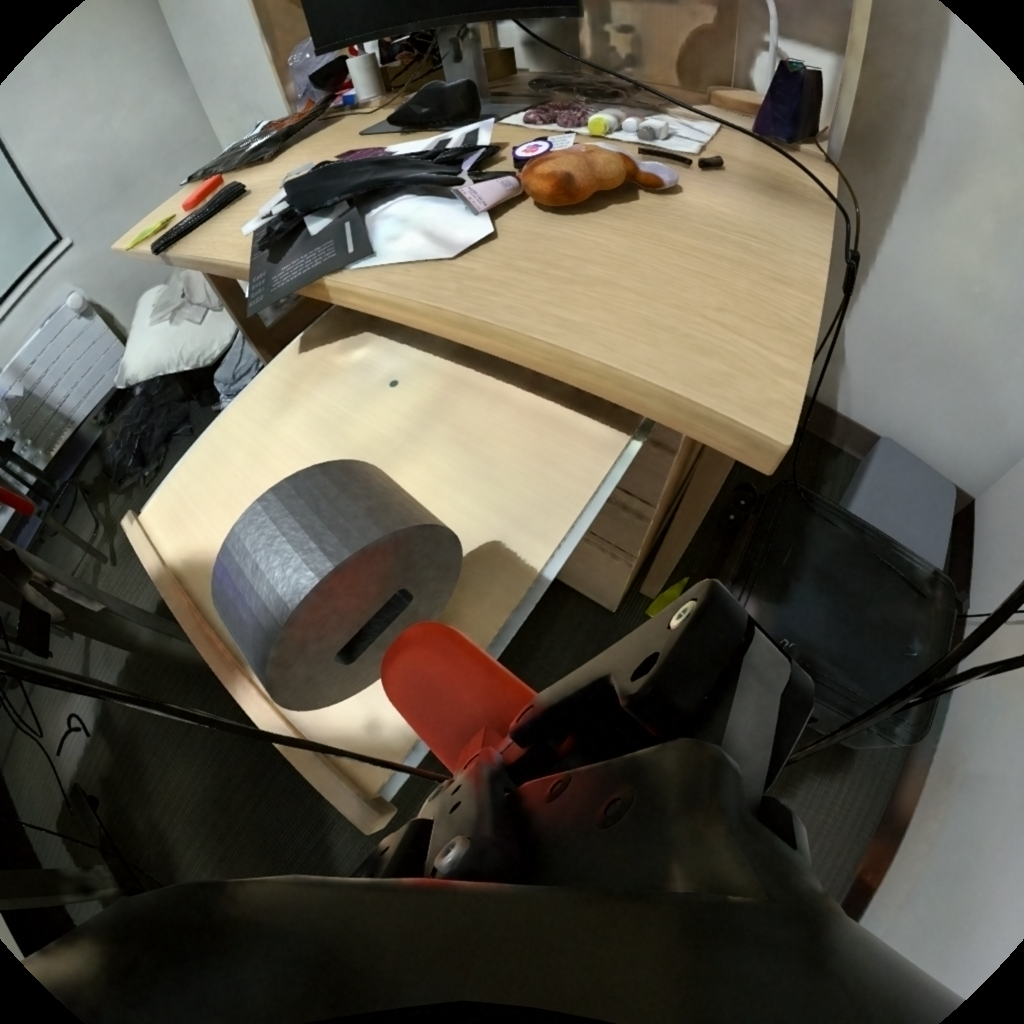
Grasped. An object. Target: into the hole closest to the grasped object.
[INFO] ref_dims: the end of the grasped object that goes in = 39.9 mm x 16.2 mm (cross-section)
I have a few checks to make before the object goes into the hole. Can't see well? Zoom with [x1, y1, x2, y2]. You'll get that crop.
[280, 460, 520, 700]
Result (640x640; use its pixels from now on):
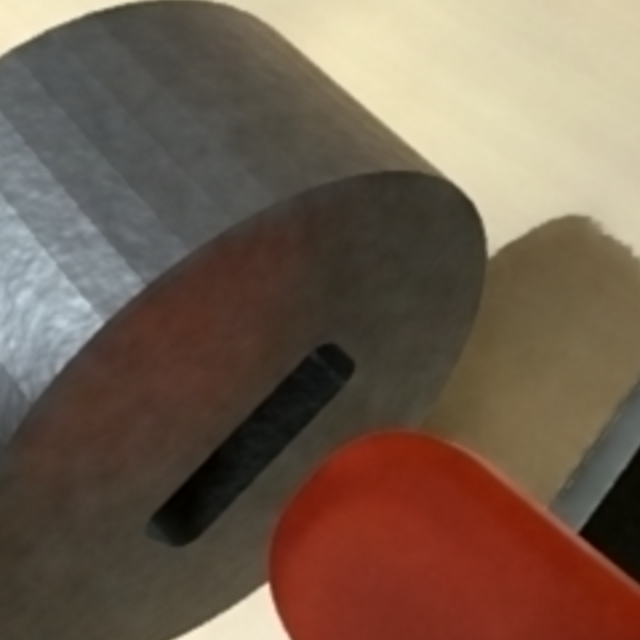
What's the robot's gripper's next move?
Roll the object 8° clockwise, as seen from its rear end. Shift the object 4 mm left and 2 mm to the far side. Then push it straight in.
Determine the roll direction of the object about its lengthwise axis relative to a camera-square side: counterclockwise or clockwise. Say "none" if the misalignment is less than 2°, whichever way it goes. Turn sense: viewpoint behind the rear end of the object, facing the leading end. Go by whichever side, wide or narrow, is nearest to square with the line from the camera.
Counterclockwise
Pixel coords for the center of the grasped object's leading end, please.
(321, 483)
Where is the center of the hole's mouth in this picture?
(252, 448)
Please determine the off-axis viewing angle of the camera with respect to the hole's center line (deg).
65°
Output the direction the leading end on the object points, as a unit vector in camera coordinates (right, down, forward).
[-0.73, -0.56, 0.40]
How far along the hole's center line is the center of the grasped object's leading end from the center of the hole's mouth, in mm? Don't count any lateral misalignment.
13 mm
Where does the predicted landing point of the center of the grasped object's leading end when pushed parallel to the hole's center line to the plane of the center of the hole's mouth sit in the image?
(266, 426)
